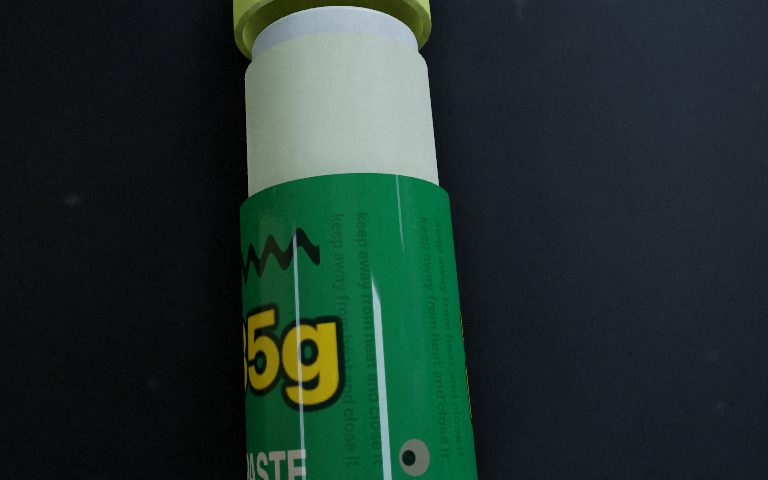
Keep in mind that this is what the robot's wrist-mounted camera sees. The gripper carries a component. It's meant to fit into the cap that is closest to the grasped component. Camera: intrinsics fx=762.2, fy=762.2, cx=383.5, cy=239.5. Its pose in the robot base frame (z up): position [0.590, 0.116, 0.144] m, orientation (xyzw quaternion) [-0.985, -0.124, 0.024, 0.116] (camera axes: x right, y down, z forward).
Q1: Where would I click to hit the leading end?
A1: [335, 49]

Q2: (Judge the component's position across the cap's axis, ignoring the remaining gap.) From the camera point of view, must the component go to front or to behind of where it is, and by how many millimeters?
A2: To behind, 2.0 mm

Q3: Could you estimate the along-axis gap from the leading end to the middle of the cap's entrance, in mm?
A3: 3.1 mm

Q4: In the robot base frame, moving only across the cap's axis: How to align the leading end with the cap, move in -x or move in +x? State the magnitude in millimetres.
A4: -x, 0.1 mm

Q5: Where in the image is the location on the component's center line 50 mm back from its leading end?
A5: [356, 385]

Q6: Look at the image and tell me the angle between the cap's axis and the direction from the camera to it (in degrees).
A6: 62°

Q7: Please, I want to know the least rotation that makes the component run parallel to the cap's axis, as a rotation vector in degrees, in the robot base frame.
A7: [1, 0, 0]

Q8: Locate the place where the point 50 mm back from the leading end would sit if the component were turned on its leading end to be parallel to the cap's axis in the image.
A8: [358, 386]

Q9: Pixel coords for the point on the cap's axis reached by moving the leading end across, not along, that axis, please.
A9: [335, 55]

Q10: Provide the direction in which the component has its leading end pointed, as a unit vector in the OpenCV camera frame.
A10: [-0.07, -0.96, 0.25]

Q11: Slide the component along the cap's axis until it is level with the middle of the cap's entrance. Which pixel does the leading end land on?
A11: [333, 30]

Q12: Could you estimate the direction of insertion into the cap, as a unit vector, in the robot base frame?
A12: [-0.33, 0.95, 0.00]

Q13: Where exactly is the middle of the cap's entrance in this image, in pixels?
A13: [333, 37]

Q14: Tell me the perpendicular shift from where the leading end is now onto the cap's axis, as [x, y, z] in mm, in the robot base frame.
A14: [-0.1, 0.0, -2.0]

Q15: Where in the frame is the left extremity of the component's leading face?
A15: [252, 53]

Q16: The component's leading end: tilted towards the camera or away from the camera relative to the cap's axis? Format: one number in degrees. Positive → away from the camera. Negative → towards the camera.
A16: +1
